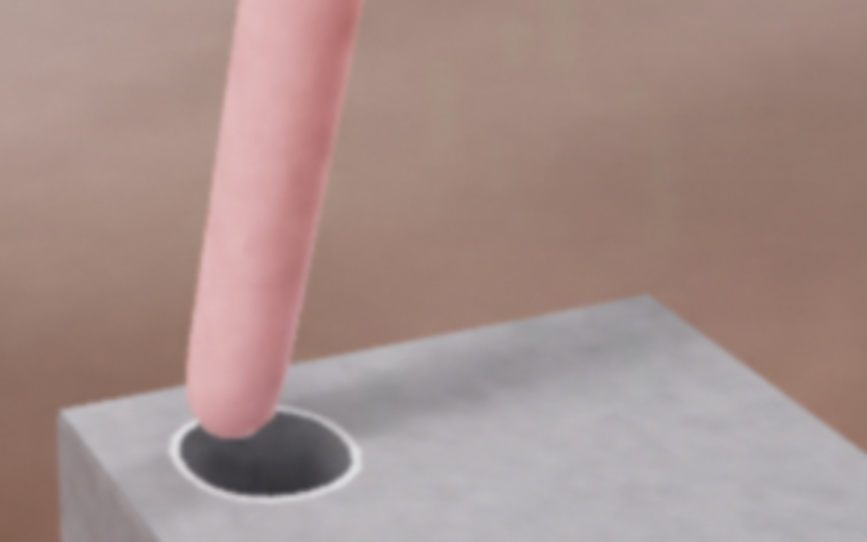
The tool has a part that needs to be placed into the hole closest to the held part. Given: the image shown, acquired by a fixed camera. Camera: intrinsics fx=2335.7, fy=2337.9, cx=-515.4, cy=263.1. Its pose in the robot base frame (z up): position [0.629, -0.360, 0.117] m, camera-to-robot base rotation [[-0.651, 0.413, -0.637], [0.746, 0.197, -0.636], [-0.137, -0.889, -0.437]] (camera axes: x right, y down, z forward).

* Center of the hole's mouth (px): (264, 452)
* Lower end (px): (225, 430)
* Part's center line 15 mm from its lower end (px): (276, 136)
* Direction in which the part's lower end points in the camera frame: [0.02, 0.86, 0.51]
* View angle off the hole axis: 58°
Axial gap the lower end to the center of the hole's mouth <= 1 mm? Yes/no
Yes
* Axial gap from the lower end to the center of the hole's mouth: 0.9 mm
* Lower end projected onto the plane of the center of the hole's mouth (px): (225, 448)
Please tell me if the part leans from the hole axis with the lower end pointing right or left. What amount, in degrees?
Left, 8°
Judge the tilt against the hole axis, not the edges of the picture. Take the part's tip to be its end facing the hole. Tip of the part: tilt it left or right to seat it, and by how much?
Right by 8°
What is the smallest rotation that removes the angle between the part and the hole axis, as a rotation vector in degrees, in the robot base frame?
[8, 1, 0]
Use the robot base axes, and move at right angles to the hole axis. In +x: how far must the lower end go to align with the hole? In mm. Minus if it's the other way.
-0.4
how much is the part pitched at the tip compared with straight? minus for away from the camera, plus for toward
-2°
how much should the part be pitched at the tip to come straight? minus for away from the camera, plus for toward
+2°
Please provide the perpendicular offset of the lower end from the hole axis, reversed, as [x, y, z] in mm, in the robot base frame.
[-0.4, 1.6, 0.0]
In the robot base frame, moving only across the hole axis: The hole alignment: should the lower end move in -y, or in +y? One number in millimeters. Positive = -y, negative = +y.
-1.6
